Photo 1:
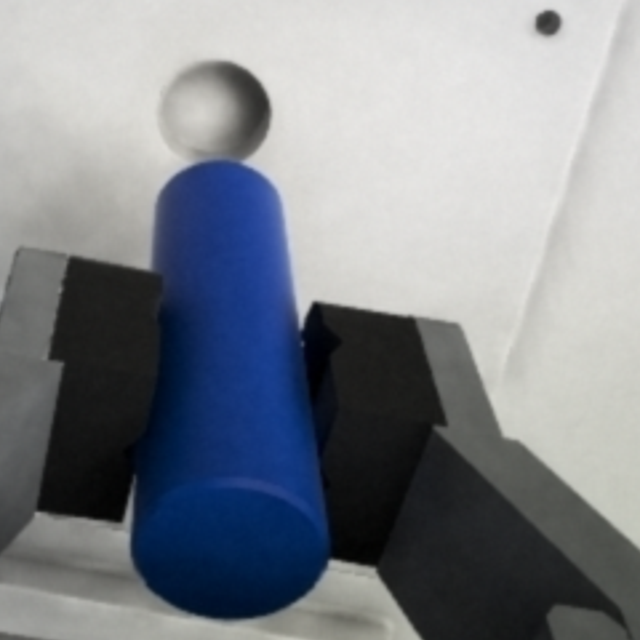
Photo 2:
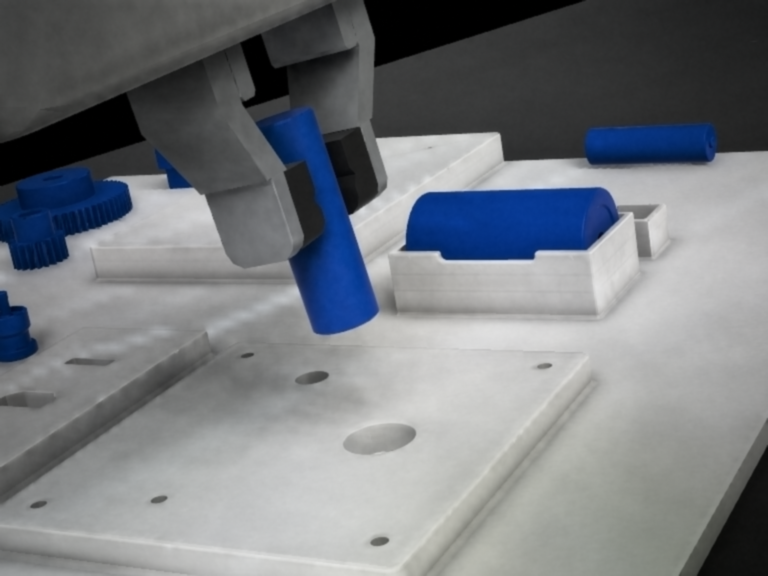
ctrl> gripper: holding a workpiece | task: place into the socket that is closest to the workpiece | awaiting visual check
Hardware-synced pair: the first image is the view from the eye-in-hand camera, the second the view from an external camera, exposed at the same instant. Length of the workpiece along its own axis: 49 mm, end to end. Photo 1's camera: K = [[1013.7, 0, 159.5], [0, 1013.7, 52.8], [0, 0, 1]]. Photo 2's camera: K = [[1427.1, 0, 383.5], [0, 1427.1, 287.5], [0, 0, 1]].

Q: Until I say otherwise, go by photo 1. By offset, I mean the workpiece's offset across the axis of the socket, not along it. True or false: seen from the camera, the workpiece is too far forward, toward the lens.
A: False
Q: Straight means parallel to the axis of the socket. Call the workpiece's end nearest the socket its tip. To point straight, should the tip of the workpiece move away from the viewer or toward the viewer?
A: away
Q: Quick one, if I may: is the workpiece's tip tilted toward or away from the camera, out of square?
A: Toward
